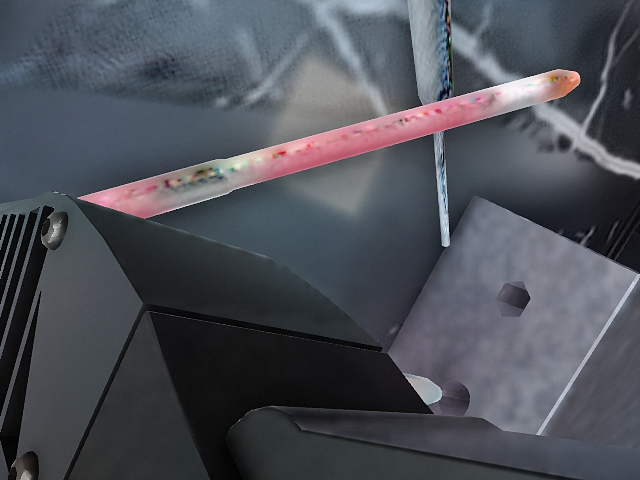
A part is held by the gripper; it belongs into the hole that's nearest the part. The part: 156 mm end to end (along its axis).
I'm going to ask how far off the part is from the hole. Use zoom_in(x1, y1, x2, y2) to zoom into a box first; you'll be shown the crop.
zoom_in(400, 350, 500, 450)
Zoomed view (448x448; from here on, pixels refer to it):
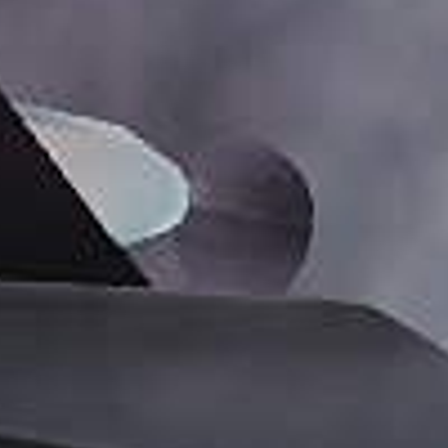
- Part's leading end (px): (163, 196)
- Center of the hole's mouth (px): (241, 218)
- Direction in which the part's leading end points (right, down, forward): [0.78, 0.29, 0.55]
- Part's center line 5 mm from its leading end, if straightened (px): (105, 185)
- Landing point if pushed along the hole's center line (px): (213, 206)

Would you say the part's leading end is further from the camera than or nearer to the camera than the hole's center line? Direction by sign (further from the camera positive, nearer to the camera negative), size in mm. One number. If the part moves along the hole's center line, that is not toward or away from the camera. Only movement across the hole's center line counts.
2.4

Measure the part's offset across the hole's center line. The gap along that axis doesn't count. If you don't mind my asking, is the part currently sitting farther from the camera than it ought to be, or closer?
farther
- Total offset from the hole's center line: 2.4 mm
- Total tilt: 2 deg
